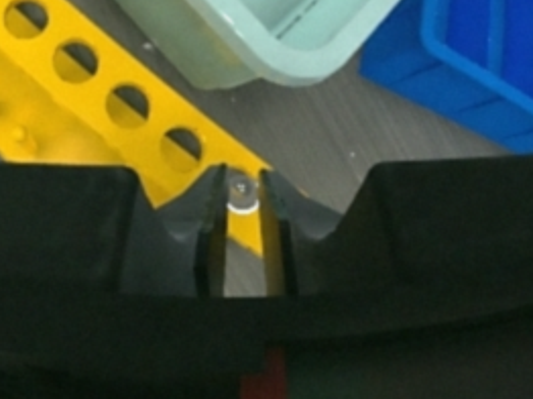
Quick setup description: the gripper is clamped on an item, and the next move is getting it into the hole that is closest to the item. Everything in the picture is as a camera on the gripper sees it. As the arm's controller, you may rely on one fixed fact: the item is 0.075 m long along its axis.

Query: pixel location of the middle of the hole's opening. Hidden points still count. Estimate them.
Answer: (236, 188)

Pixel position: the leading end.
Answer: (241, 187)

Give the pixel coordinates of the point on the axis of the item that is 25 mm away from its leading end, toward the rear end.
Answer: (241, 189)

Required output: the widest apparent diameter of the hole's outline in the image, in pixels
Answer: 45

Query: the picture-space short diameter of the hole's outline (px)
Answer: 43

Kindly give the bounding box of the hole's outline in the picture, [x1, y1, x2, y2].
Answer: [214, 166, 257, 211]

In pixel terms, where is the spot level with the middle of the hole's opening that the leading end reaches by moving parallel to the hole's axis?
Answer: (237, 187)

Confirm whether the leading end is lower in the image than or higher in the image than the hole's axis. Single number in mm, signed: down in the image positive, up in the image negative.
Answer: -0.4

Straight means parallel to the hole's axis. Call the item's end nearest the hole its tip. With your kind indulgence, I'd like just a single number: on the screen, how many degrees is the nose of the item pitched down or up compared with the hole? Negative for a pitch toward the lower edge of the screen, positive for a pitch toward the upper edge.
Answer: +2°

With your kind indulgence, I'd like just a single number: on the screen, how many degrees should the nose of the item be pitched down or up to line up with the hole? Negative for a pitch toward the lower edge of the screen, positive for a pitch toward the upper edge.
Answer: -2°

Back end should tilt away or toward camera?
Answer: away

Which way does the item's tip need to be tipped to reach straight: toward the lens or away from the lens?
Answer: Toward the lens, by 21°.
